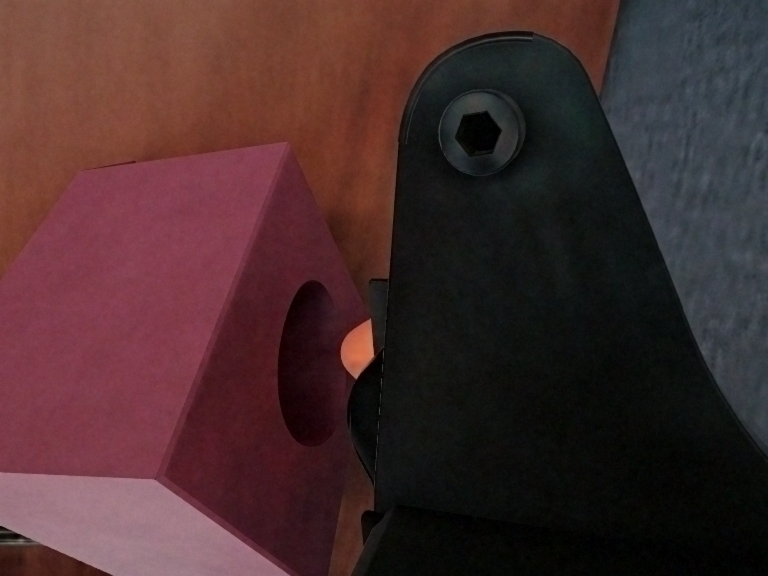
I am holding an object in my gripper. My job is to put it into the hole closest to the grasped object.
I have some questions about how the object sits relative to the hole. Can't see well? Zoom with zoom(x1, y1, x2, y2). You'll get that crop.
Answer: zoom(130, 170, 510, 550)
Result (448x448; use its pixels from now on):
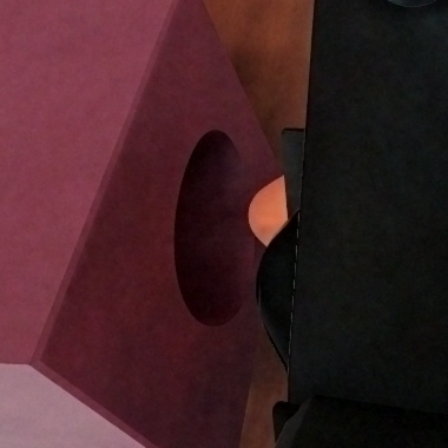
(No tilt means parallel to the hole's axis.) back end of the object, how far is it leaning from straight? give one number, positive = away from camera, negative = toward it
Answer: -5°
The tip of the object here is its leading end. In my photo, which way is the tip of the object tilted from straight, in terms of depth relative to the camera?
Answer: Away from the camera
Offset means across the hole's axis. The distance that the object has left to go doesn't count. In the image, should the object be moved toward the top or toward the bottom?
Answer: Bottom
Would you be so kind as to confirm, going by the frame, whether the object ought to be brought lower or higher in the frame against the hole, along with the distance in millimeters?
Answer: Lower, 2.9 mm
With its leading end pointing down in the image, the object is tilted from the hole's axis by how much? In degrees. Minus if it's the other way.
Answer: -5
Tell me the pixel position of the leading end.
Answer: (251, 212)
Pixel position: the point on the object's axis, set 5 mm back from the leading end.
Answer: (277, 214)
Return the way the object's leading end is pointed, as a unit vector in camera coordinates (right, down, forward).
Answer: [-0.93, -0.03, 0.38]
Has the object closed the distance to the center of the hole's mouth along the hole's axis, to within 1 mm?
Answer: No
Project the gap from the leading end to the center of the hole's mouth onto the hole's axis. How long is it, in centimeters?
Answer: 0.68 cm
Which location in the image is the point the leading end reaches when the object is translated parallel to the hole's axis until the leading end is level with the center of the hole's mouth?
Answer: (216, 213)
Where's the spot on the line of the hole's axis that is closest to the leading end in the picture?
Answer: (255, 229)
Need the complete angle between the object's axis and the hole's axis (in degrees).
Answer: 7°
